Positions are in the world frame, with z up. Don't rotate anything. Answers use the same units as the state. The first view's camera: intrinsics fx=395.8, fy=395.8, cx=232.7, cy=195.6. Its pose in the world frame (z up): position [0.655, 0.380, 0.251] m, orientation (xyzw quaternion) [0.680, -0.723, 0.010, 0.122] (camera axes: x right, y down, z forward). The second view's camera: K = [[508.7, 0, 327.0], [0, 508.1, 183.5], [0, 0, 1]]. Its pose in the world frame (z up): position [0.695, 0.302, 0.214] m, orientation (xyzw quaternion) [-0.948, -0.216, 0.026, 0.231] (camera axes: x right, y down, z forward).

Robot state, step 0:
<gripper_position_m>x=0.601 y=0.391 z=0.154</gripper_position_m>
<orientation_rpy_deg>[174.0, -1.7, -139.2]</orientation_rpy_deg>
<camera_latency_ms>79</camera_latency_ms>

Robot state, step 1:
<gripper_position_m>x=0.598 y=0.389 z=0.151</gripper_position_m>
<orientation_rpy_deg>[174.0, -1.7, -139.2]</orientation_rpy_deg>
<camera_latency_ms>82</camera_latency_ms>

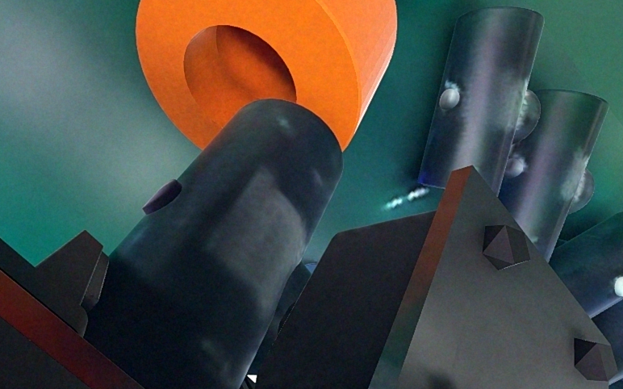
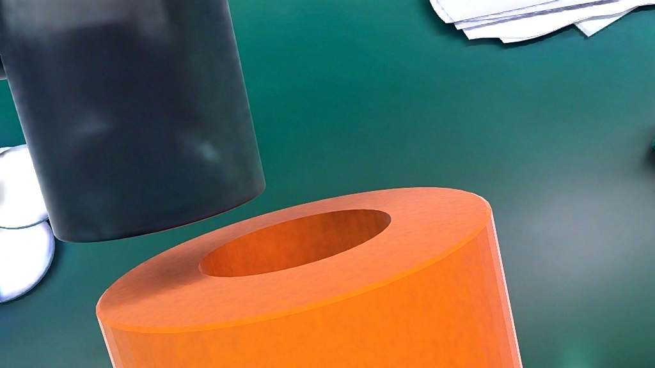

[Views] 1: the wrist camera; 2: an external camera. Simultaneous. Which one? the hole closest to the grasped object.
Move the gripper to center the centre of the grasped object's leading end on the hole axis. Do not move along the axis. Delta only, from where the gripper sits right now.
x=0.017 y=0.024 z=-0.010
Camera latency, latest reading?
82 ms
